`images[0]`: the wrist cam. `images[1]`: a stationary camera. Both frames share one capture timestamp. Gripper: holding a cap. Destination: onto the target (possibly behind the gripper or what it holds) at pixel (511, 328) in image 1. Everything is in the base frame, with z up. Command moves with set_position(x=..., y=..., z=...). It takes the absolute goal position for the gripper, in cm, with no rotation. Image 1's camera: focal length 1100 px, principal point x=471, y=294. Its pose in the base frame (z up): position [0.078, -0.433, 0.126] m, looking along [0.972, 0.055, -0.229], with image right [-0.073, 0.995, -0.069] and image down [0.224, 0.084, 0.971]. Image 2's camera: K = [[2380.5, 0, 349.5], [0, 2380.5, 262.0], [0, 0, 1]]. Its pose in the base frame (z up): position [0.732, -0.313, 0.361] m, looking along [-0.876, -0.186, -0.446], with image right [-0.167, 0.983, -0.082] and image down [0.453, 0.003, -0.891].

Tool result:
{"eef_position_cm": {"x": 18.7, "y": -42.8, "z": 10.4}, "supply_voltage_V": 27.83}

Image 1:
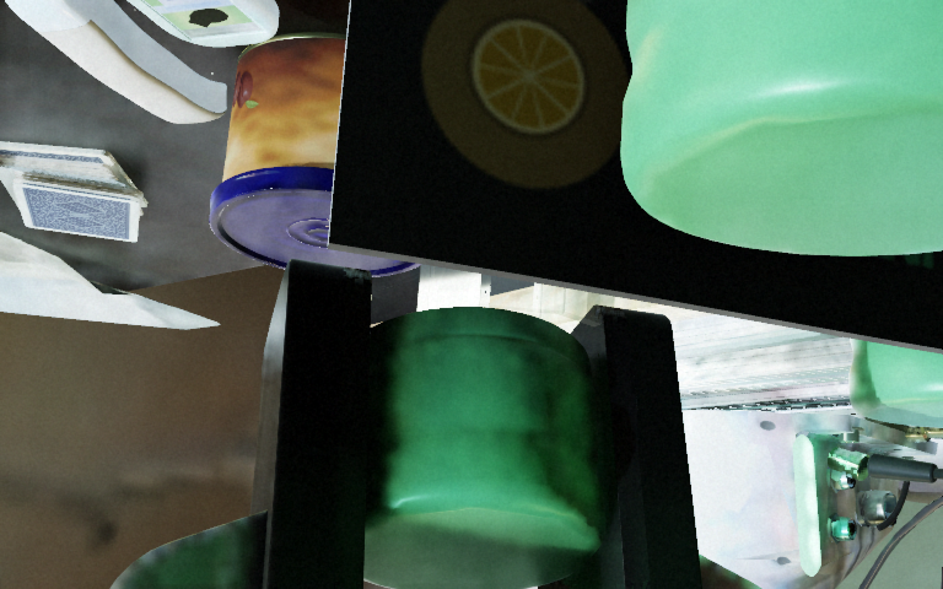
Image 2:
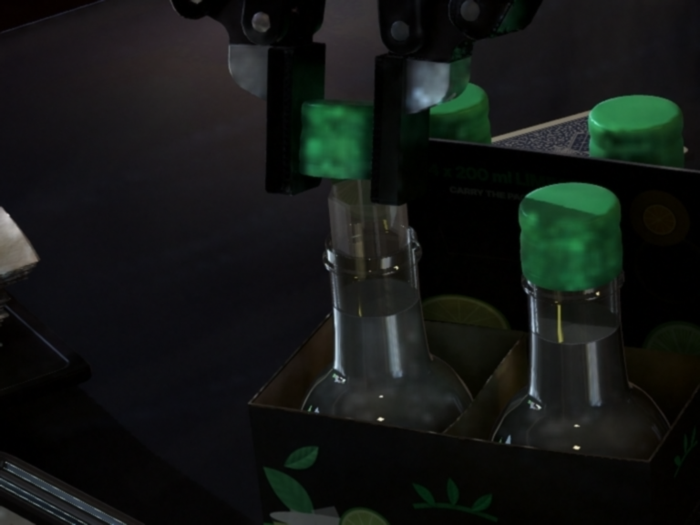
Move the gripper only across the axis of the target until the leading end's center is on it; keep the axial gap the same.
set_position(x=18.7, y=-42.4, z=10.4)
